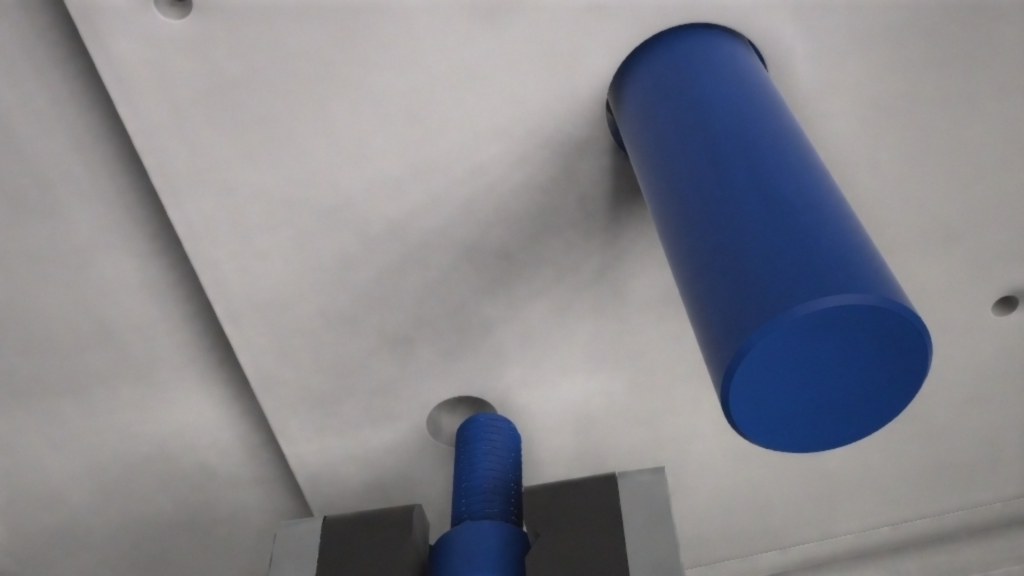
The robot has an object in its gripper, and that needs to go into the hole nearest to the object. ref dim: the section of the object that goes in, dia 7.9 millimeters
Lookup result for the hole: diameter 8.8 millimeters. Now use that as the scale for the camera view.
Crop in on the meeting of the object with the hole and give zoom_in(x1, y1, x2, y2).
zoom_in(320, 216, 680, 576)
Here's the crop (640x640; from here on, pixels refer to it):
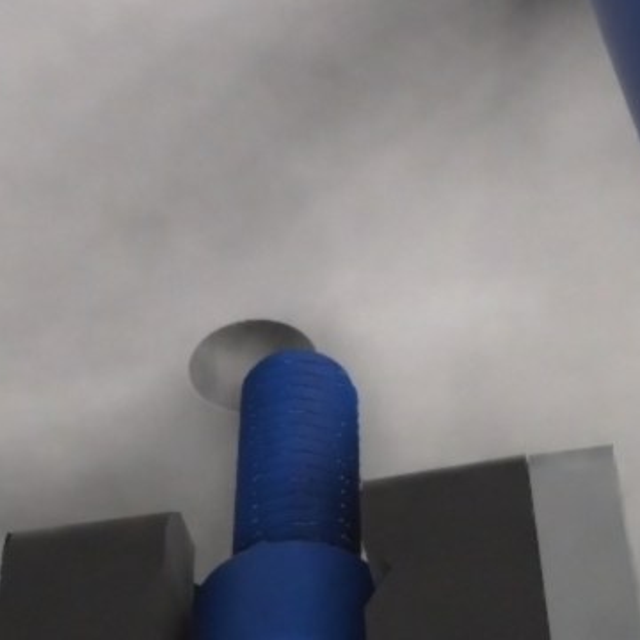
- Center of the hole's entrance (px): [253, 368]
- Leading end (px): [299, 395]
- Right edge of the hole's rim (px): [316, 360]
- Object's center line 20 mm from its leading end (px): [295, 615]
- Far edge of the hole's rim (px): [259, 411]
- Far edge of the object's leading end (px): [303, 440]
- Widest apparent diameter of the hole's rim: 127 px
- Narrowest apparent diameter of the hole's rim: 89 px
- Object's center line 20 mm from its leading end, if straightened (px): [330, 639]
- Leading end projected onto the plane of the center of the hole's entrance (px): [293, 346]

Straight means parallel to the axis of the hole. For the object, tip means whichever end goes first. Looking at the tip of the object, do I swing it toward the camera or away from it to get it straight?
Toward

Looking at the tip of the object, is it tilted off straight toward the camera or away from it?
Away

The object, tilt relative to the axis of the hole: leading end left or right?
Right

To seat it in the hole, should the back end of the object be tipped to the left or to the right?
right

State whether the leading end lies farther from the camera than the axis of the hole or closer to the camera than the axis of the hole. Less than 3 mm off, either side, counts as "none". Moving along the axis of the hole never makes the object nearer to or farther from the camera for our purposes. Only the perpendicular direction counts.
none

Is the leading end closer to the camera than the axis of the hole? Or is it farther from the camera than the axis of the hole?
Closer

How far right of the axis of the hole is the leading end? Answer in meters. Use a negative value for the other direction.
0.003

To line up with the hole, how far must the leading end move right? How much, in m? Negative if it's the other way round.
-0.003
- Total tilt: 8.6°
